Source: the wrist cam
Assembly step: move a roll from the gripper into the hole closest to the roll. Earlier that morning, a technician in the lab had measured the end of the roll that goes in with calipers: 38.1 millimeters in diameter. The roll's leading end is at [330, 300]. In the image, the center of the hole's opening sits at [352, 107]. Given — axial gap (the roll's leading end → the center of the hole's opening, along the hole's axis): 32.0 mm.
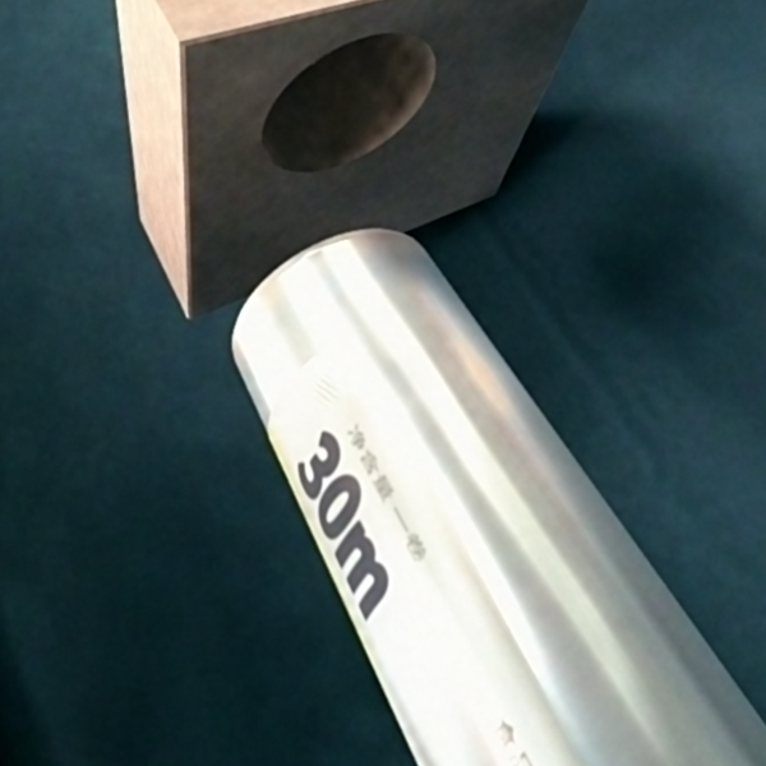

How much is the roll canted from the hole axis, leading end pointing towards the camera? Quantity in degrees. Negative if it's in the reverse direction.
-11
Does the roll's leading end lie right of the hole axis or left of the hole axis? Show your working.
Leading end at [330, 300], hole at [352, 107]
Gap along the axis ≈ 32.0 mm
Pushed straight in, it lands at [254, 168]
Its miss has a component of 115.5 px left
Scale that way ≈ 5.11 px/mm
Offset = 115.5 / 5.11 = 22.6 mm
=> Left
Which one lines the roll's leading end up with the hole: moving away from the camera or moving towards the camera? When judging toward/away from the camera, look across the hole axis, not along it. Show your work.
Leading end at [330, 300], hole at [352, 107]
Gap along the axis ≈ 32.0 mm
Pushed straight in, it lands at [254, 168]
Its miss has a component of 2.1 px away from the camera
Scale that way ≈ 2.72 px/mm
Offset = 2.1 / 2.72 = 0.8 mm
=> Towards
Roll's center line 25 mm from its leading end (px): [396, 413]
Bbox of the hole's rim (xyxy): [261, 32, 435, 172]
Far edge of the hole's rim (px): [372, 150]
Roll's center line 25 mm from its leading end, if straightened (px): [400, 422]
